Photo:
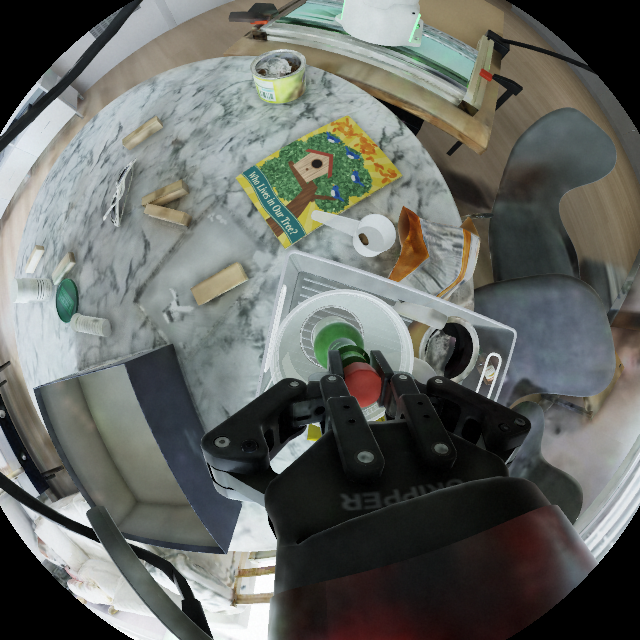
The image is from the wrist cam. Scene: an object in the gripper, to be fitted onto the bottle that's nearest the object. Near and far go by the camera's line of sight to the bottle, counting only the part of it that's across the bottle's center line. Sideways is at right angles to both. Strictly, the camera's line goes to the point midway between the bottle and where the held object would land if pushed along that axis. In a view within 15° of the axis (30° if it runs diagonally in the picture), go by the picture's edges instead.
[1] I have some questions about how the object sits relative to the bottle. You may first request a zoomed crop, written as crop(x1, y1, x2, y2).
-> crop(300, 320, 400, 420)
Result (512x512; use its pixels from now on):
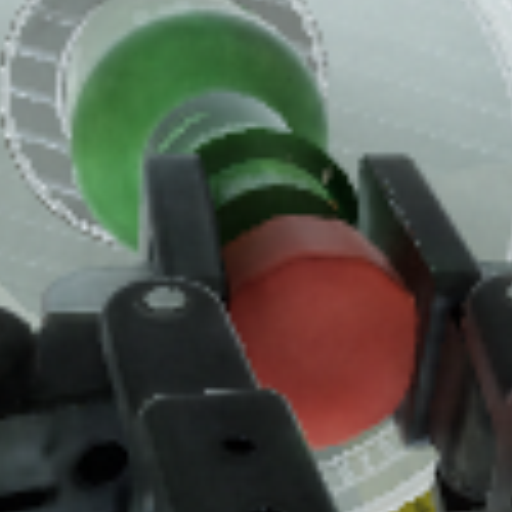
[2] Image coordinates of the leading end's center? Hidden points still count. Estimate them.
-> [296, 309]
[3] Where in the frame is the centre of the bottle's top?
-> [274, 268]
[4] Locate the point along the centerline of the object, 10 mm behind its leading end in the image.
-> [312, 340]
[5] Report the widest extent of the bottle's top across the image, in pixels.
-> 172 px
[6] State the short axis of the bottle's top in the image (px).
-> 161 px
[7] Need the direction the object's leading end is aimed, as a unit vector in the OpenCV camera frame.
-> [-0.04, -0.13, 0.99]
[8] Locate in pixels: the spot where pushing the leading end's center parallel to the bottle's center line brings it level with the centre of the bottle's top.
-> [293, 303]
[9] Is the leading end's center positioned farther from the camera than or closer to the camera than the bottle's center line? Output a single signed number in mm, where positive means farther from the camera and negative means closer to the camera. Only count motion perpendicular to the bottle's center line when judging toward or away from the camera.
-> 5.1
